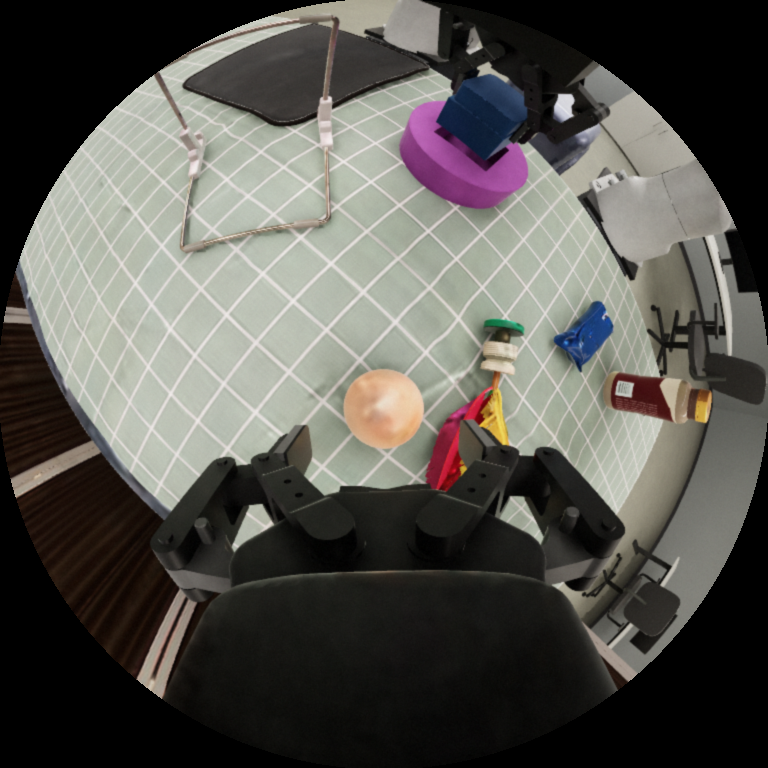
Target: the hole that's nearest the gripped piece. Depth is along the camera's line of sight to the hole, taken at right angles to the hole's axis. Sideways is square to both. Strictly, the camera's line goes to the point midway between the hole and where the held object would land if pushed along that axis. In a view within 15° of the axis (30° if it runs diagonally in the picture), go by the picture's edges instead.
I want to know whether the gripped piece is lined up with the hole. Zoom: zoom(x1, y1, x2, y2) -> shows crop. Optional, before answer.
zoom(380, 40, 550, 210)
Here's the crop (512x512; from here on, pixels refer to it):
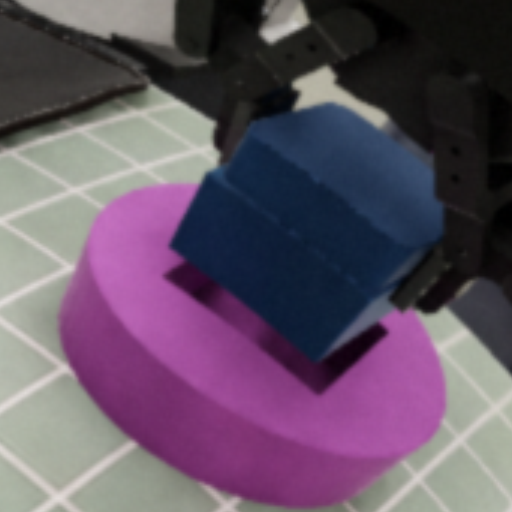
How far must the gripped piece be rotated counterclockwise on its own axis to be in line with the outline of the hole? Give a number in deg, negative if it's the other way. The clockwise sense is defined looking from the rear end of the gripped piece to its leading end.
4.0
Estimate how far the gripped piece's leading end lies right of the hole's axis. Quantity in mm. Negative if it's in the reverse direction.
-4.3
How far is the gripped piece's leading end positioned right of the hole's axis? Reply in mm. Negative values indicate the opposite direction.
-4.3
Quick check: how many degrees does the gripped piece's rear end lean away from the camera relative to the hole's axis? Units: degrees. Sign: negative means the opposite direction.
-3.8
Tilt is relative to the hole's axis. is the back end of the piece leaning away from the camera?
no
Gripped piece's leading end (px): (290, 274)
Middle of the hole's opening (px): (284, 301)
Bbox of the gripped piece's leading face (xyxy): [166, 199, 398, 364]
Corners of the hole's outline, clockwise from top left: (160, 275), (251, 223), (390, 332), (319, 397)
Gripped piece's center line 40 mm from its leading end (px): (342, 204)
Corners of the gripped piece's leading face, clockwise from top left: (166, 246), (267, 199), (398, 307), (314, 364)
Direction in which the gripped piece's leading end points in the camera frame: [-0.15, -0.15, 0.98]
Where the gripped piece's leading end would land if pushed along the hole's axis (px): (274, 294)
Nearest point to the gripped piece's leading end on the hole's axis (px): (300, 281)
